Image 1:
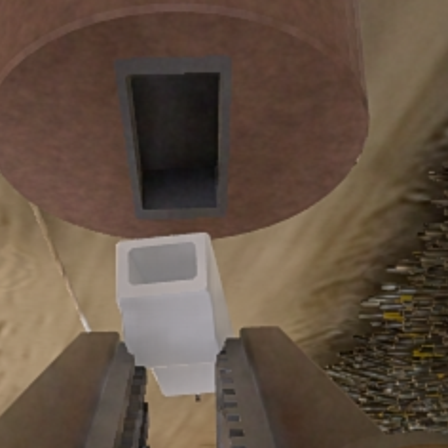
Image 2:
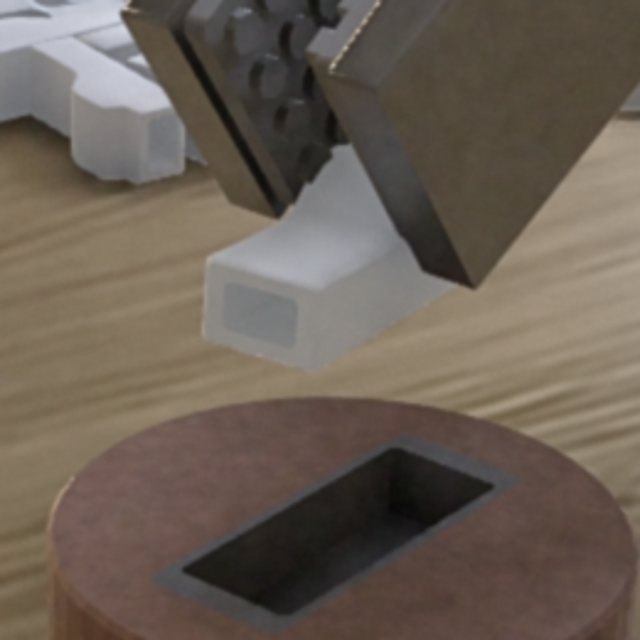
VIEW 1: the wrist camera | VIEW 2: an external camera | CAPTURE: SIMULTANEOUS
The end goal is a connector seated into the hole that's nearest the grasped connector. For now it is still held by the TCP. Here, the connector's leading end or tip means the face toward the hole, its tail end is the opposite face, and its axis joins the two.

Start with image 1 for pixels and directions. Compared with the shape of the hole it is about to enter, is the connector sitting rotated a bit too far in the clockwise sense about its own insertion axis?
No
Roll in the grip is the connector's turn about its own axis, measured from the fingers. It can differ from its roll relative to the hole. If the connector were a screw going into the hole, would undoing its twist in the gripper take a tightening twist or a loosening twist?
It would take a tightening twist of 8.4 degrees.
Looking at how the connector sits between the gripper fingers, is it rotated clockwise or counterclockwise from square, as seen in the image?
Counterclockwise
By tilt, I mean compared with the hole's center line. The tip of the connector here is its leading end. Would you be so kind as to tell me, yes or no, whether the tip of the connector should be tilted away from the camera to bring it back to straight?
No
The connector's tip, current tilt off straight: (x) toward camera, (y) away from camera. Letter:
y
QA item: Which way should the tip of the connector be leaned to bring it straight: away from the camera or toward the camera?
The tip should be leaned 3.4° toward the camera.
